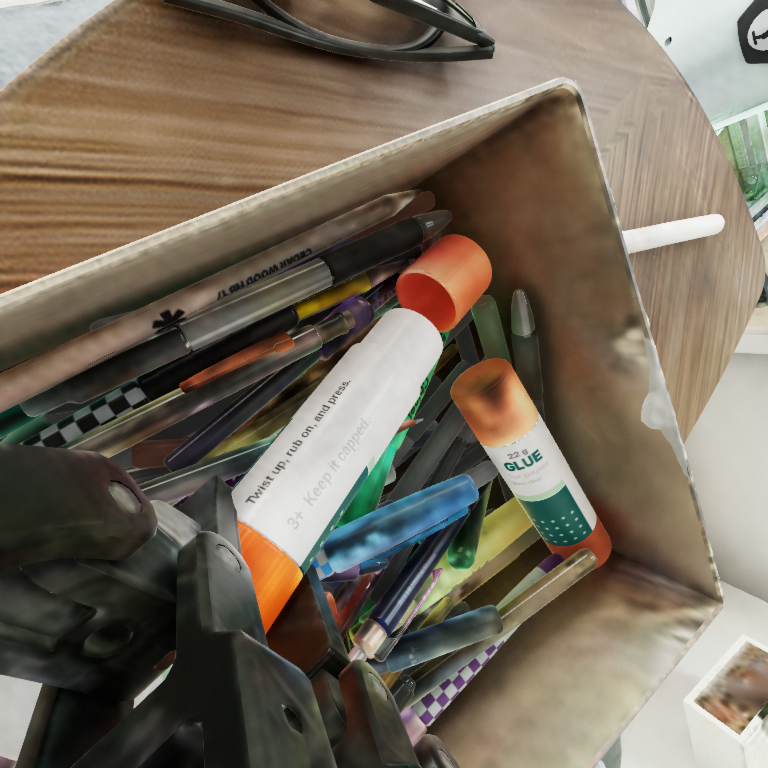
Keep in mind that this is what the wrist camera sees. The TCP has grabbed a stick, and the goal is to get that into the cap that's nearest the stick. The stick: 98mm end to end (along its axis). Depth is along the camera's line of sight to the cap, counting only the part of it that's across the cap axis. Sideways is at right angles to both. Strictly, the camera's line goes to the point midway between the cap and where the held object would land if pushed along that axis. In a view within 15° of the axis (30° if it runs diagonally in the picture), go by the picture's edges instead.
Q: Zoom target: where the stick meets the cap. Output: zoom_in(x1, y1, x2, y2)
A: zoom_in(180, 210, 530, 560)
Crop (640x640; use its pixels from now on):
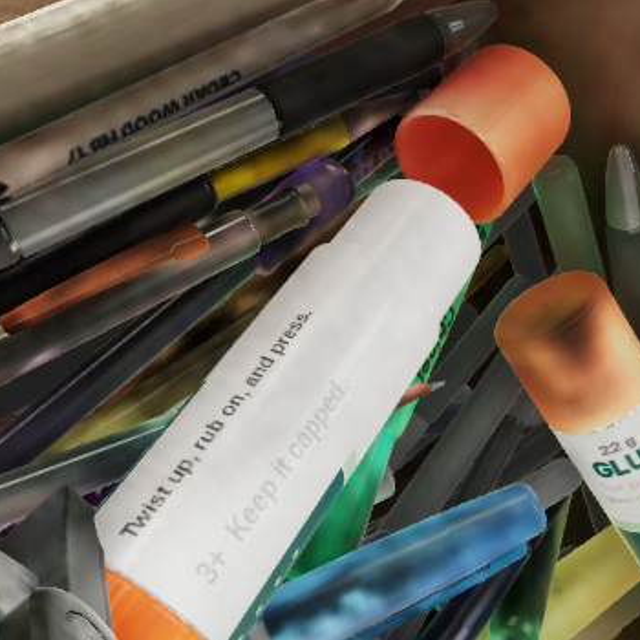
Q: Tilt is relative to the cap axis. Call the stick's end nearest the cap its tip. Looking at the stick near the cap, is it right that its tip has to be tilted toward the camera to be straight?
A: Yes
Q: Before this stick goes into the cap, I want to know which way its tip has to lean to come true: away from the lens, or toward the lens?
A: Toward the lens
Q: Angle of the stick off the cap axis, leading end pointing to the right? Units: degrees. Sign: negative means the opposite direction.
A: -5
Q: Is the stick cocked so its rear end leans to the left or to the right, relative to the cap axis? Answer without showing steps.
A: right
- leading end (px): [422, 231]
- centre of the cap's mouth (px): [449, 169]
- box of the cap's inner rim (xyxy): [399, 114, 504, 219]
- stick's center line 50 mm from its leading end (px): [270, 438]
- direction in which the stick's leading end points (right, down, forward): [0.49, -0.68, 0.54]
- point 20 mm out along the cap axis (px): [389, 232]
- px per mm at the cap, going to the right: 5.2
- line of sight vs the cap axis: 51°
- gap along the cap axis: 14.9 mm
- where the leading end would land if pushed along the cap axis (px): [465, 184]
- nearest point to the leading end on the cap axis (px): [405, 215]
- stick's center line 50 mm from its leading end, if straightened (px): [241, 427]
